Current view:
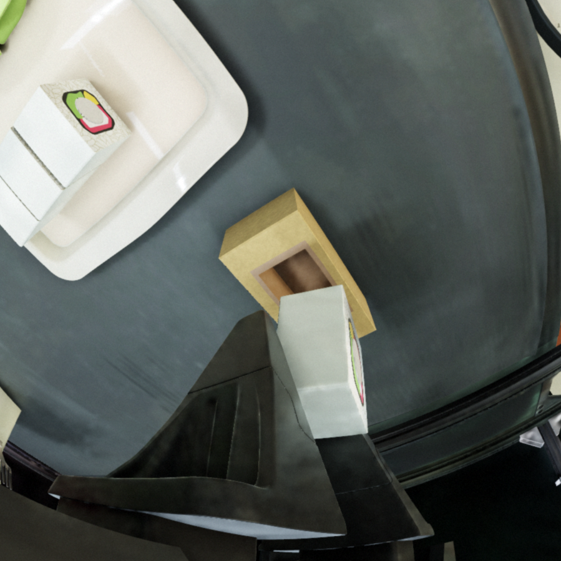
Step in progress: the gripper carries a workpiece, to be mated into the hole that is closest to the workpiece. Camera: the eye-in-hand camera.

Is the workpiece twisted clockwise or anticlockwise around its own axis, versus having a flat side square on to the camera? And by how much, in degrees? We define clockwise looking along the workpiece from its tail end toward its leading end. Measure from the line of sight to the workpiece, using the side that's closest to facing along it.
Anticlockwise, 13.4 degrees

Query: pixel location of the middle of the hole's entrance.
(304, 292)

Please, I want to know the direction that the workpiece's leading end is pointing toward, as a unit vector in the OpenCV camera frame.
[0.06, -0.67, 0.74]

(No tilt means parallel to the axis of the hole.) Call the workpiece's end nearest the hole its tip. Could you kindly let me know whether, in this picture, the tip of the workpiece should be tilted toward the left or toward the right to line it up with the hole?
The tip should be tilted toward the left.

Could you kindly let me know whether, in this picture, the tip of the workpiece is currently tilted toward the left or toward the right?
The tip is tilted toward the right.

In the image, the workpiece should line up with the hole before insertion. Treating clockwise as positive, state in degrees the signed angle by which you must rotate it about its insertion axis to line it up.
-13.7°

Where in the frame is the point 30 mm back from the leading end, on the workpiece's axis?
(325, 396)

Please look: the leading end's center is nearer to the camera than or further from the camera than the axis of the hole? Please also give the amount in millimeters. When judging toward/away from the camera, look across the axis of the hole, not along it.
Nearer, 10 mm

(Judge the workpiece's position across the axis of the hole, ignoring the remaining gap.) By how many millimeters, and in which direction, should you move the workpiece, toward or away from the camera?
10 mm away from the camera

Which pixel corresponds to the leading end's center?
(324, 324)

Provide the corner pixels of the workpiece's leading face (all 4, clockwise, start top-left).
(280, 295), (342, 282), (361, 347), (310, 356)

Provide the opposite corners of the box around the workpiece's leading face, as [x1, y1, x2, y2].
[280, 282, 361, 356]

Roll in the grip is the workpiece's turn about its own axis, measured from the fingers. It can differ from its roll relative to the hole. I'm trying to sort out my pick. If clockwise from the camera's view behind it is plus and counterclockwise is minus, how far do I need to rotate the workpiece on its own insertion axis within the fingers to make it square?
-14.8°

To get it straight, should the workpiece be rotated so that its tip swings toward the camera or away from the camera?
Away from the camera

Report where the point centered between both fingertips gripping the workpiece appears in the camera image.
(292, 349)

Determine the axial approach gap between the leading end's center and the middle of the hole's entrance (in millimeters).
34 mm

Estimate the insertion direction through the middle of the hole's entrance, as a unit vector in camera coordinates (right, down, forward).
[-0.04, -0.57, 0.82]

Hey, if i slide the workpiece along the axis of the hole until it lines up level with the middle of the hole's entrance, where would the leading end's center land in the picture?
(314, 273)

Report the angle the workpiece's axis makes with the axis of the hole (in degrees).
9.2 degrees
